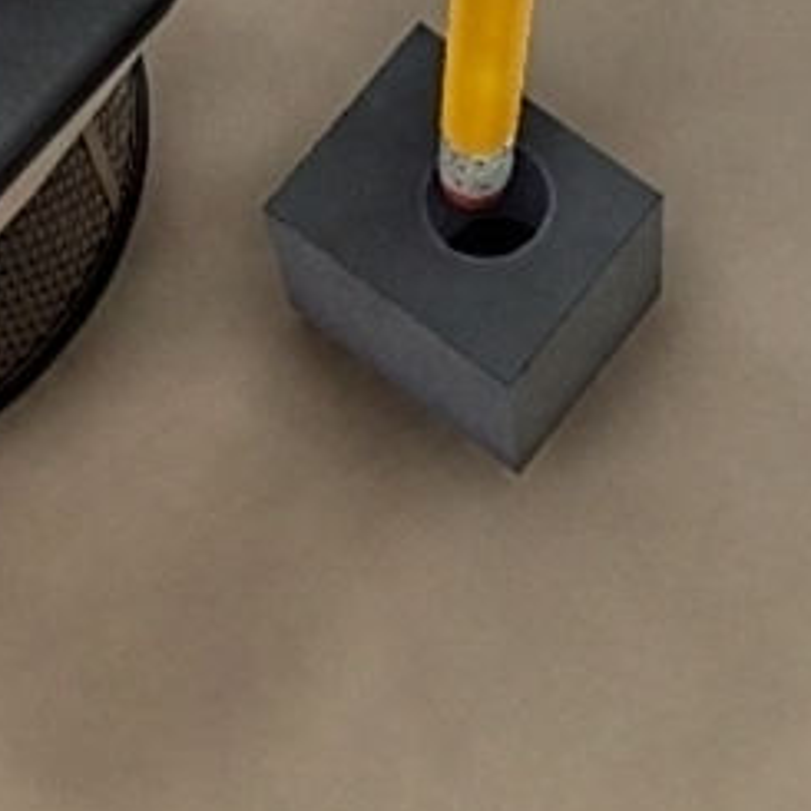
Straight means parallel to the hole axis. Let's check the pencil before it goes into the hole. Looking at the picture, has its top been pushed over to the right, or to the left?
Right
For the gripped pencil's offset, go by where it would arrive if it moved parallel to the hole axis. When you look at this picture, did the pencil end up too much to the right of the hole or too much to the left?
left
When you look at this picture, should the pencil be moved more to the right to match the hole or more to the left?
right
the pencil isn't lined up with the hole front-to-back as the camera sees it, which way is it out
back, away from the camera
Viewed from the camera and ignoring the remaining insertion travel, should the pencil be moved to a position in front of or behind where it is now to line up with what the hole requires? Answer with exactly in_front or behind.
in_front
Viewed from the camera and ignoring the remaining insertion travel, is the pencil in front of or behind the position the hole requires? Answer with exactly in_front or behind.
behind
